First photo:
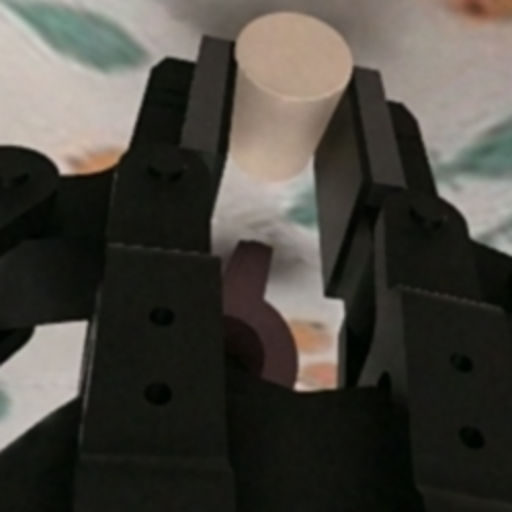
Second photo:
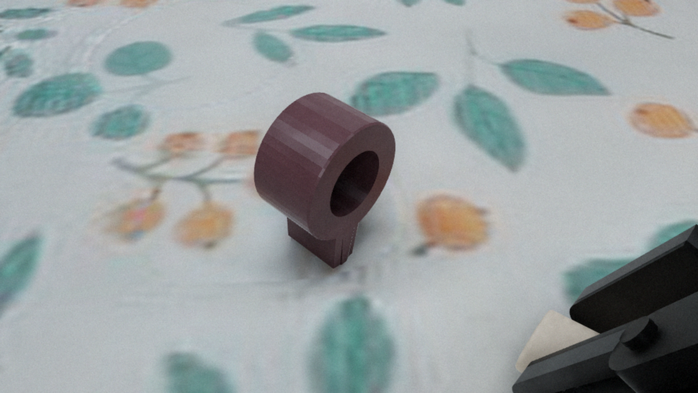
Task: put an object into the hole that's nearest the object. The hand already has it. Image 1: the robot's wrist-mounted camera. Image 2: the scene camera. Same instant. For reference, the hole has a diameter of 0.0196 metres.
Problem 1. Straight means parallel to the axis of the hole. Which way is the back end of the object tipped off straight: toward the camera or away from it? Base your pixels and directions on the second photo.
The back end is tipped toward the camera.
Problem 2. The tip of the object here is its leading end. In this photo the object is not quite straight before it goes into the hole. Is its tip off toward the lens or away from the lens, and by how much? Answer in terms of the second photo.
Away from the lens, 2°
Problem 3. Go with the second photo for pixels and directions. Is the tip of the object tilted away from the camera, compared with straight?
Yes
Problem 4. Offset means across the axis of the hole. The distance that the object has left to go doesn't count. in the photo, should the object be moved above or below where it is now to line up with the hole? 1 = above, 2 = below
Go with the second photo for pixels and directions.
1
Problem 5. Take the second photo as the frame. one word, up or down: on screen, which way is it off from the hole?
down
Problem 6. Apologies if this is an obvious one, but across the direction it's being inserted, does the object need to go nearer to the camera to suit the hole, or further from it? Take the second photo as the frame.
nearer
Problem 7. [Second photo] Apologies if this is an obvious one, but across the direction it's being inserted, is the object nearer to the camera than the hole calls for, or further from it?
further
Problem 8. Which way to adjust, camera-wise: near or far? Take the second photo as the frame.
Near.
